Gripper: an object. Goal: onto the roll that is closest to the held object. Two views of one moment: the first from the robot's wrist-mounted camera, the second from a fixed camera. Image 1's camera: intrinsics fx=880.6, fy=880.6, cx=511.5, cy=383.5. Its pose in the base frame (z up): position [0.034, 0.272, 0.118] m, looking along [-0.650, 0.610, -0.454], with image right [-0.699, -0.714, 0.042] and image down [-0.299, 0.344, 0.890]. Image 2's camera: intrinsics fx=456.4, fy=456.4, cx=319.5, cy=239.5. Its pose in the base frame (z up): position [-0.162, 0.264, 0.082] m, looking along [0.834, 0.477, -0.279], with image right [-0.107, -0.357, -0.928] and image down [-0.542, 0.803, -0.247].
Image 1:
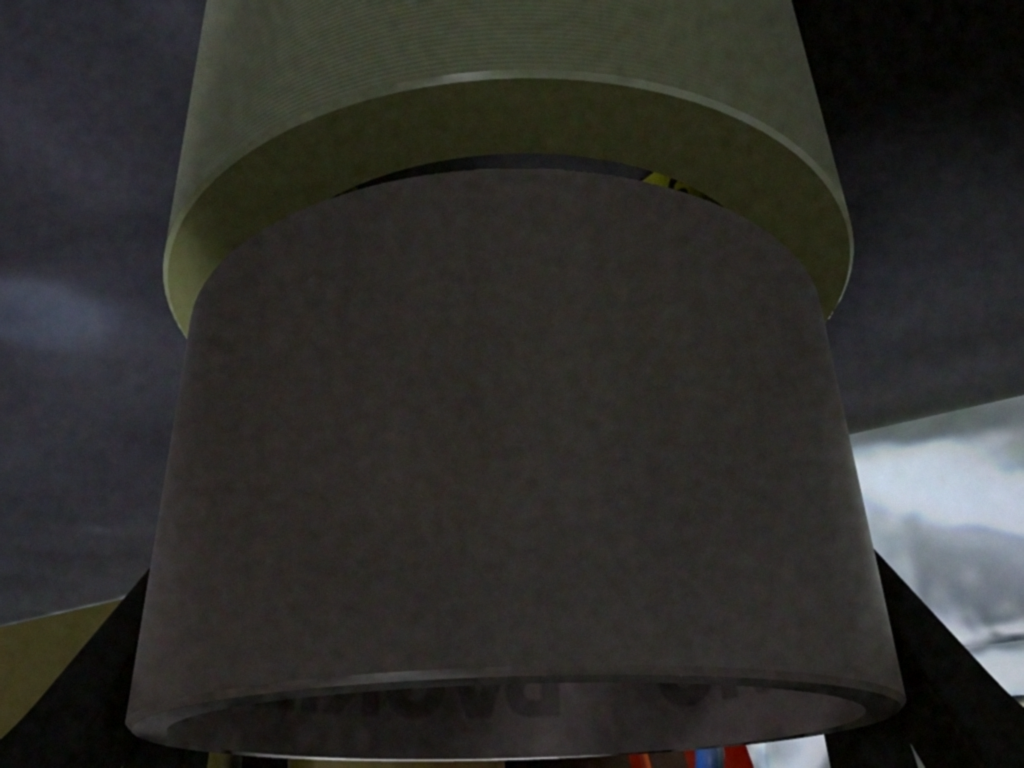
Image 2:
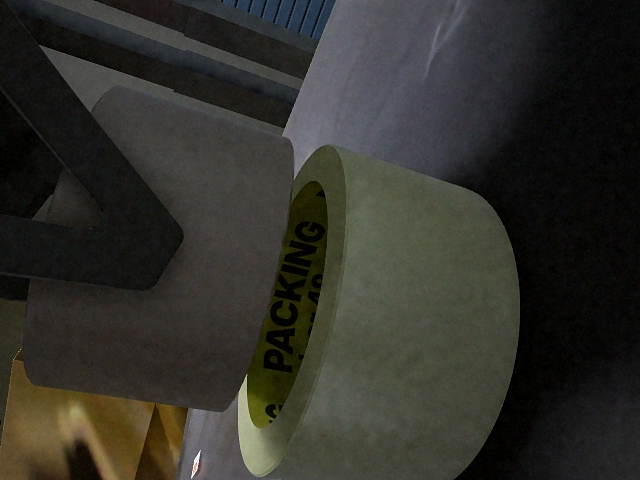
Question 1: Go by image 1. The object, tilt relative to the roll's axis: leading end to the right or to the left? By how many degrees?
right, 1°
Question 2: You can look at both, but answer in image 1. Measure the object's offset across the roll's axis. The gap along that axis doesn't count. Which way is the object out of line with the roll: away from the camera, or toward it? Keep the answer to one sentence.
It is out of line toward the camera.
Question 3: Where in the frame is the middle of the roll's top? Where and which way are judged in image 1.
[511, 325]
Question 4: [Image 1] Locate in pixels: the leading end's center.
[507, 366]
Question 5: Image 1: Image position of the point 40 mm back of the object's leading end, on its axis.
[515, 661]
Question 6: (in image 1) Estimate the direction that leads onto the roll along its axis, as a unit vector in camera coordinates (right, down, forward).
[-0.04, -0.89, 0.45]
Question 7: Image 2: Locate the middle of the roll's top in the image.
[280, 298]
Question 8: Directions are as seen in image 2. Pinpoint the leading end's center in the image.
[251, 270]
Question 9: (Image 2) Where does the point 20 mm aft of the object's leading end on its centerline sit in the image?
[187, 255]
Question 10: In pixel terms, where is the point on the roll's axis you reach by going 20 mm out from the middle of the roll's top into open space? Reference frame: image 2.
[217, 284]
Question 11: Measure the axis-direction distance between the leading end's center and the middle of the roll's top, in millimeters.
11 mm
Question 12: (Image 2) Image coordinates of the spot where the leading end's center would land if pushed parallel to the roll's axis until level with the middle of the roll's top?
[284, 277]
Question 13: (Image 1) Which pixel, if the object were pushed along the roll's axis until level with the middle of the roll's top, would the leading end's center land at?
[504, 301]
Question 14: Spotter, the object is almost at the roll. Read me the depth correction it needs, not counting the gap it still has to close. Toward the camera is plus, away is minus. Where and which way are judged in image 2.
+2 mm
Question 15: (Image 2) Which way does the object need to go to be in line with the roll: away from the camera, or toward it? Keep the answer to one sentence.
It needs to go toward the camera.
